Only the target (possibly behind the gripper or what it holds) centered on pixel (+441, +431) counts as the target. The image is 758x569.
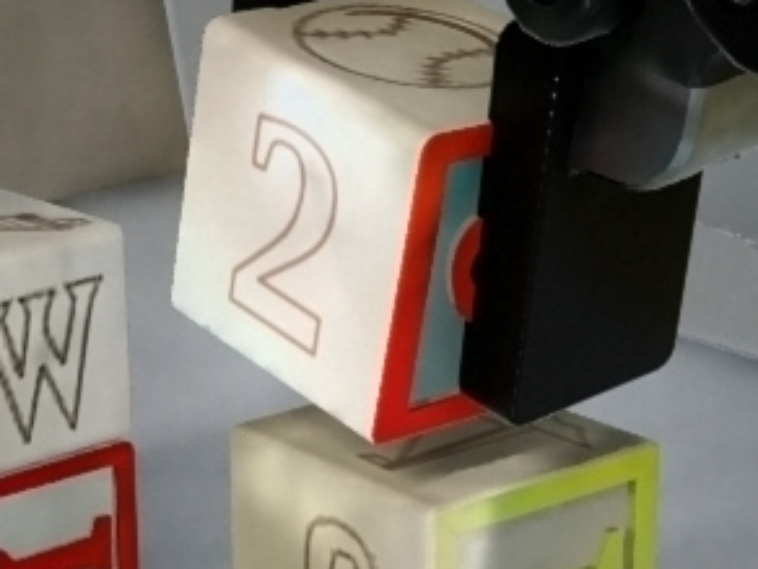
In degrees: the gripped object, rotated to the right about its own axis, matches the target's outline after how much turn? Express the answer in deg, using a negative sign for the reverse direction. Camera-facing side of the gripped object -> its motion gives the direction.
-2
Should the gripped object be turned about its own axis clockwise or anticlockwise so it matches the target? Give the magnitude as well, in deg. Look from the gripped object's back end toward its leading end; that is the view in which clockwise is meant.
Clockwise, 2°
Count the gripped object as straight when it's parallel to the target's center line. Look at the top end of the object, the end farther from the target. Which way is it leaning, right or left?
Right
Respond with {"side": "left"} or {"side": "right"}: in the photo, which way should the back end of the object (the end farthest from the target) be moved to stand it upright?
{"side": "left"}
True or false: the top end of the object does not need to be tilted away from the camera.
False
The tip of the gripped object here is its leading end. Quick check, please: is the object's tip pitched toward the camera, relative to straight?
No
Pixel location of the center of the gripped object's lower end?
(382, 346)
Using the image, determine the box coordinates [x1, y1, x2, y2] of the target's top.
[224, 363, 665, 511]
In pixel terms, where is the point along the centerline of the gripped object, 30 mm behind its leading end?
(433, 52)
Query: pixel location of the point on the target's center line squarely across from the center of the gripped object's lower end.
(441, 340)
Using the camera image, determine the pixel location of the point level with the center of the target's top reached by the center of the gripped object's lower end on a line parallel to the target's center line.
(382, 437)
